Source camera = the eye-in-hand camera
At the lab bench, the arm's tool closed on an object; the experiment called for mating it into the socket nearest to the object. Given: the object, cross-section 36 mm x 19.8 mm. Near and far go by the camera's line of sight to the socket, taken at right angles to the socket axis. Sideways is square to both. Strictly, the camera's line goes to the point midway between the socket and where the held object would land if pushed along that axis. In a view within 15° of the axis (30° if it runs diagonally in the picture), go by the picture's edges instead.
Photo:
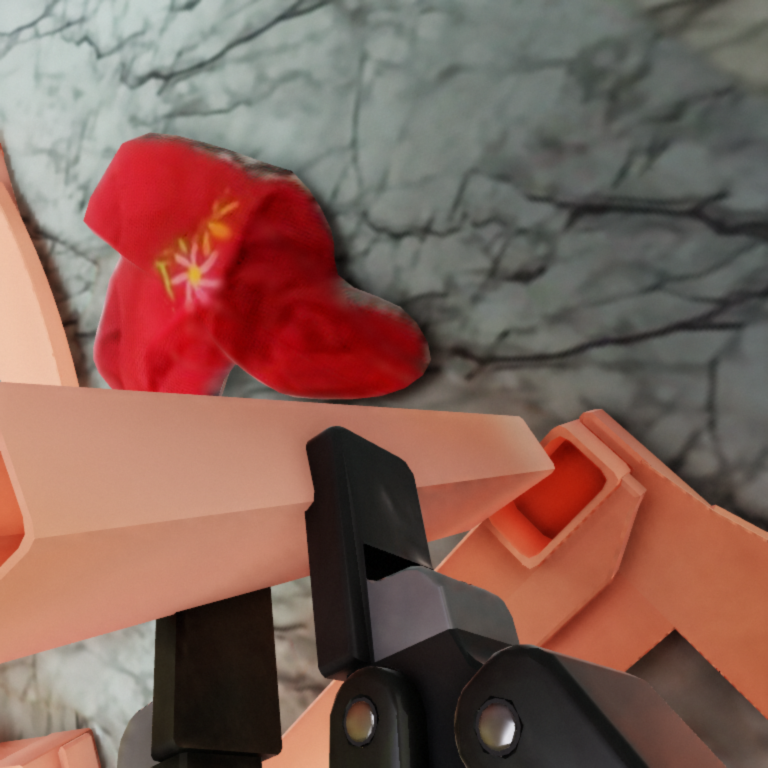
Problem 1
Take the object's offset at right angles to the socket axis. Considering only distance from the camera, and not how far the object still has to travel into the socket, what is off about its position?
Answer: It is too far from the camera
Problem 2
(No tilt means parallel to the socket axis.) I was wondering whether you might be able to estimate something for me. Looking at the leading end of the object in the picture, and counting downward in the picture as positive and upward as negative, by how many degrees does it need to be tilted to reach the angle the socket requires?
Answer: -6°
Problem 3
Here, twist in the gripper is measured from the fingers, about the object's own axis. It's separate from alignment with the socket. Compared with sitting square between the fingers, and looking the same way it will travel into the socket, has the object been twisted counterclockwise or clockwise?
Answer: counterclockwise
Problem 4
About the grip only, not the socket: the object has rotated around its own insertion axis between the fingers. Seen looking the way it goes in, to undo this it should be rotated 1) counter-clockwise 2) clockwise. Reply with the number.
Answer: 2
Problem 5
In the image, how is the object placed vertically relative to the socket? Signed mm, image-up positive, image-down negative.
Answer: +13 mm
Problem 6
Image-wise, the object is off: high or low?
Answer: High
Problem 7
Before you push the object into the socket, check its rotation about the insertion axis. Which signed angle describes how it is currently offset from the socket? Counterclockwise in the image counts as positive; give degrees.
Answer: -11°
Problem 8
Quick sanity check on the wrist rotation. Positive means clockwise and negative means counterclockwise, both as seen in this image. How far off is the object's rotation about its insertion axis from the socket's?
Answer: 11°
